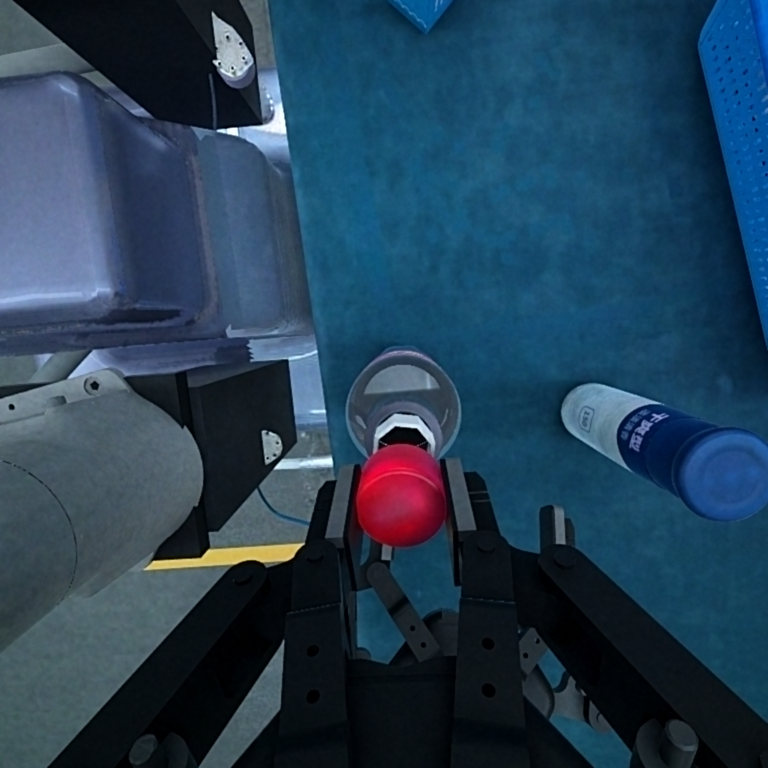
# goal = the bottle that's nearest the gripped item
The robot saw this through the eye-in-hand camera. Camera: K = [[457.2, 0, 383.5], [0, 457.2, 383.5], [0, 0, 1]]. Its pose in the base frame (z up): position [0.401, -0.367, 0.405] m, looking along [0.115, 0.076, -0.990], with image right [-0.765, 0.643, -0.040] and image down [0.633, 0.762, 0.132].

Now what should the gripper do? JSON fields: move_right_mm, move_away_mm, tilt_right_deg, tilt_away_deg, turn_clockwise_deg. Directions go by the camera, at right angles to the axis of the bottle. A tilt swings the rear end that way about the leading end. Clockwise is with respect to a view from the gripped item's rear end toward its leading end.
{"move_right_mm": 0.6, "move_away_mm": -8.9, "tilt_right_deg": 1, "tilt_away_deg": -8, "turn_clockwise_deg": 0}
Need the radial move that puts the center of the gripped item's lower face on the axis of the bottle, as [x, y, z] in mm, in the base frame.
[-6.2, -6.5, 0.0]
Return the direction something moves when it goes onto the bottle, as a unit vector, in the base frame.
[0.00, 0.00, -1.00]
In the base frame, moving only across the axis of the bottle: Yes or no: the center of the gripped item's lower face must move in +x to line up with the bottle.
No
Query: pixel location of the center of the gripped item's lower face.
[401, 482]
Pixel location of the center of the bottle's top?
[403, 452]
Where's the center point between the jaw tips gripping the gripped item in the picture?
[401, 493]
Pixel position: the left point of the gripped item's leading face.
[360, 481]
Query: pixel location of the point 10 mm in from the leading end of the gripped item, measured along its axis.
[401, 496]
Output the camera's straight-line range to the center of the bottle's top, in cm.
17.3 cm
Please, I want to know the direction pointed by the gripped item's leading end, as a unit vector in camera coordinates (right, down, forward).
[0.05, -0.26, 0.96]
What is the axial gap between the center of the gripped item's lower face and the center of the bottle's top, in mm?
6.9
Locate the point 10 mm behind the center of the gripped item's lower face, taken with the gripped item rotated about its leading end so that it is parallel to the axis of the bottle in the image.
[401, 492]
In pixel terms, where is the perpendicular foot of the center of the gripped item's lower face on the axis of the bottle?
[403, 458]
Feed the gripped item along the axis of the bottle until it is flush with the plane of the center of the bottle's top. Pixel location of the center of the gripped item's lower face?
[401, 475]
